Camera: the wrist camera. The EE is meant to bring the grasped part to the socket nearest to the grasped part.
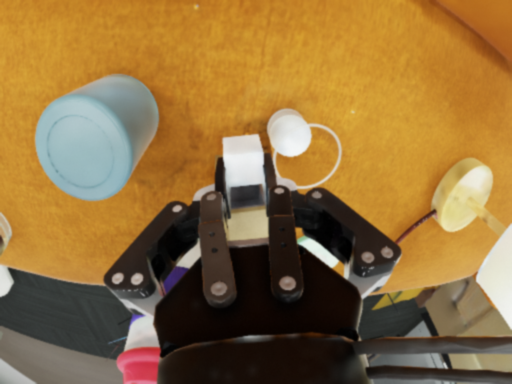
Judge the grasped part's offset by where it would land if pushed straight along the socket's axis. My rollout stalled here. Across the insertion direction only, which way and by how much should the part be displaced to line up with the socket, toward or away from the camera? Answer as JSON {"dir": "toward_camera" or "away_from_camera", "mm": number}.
{"dir": "away_from_camera", "mm": 3.7}
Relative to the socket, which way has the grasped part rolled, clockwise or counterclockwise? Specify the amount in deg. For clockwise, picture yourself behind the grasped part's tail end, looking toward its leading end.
Clockwise, 1°
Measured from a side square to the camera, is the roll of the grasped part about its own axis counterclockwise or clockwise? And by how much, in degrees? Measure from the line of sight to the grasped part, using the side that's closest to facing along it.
Counterclockwise, 2°
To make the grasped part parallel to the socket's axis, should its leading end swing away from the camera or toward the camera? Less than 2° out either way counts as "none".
Toward
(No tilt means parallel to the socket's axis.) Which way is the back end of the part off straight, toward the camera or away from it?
Toward the camera, by 5°.
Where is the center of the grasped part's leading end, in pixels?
(244, 174)
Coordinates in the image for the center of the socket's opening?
(244, 195)
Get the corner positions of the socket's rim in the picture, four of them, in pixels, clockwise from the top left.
(226, 187), (258, 184), (264, 204), (227, 208)
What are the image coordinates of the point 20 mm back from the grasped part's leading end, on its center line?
(242, 150)
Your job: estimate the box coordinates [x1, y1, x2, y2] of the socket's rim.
[226, 184, 264, 208]
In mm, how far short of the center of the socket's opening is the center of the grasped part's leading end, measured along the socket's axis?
20.2 mm
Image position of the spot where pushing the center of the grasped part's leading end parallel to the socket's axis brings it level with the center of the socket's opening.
(246, 198)
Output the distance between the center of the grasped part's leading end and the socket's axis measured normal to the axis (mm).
4.0 mm
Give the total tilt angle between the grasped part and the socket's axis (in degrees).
5°
